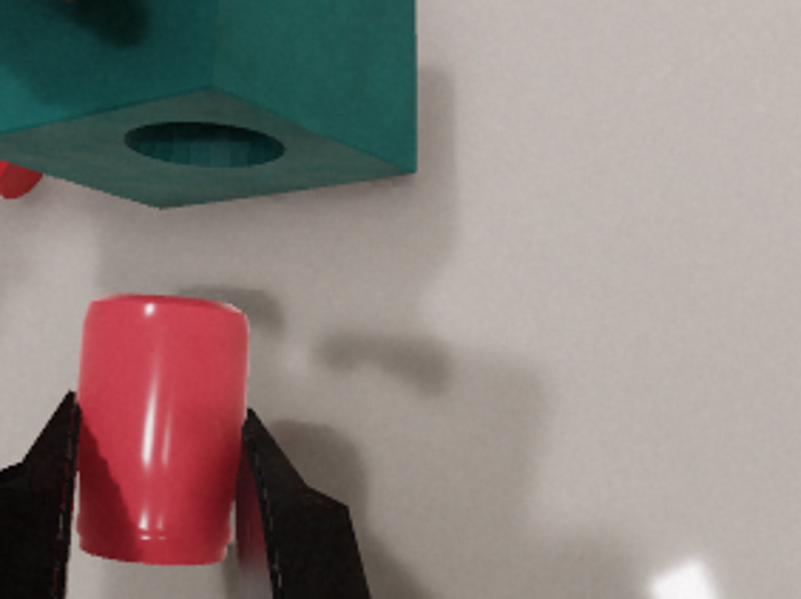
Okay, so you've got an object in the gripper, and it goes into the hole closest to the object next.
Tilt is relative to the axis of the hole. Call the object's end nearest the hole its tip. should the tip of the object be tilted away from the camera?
yes
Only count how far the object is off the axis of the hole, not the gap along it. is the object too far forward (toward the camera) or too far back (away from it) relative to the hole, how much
too far forward, 5.5 mm
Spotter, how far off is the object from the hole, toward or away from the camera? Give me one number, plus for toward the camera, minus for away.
+5.5 mm
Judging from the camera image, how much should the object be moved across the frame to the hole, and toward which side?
4.3 mm toward the right
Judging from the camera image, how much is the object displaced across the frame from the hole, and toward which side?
4.3 mm toward the left
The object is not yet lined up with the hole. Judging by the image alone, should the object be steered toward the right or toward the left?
Toward the right
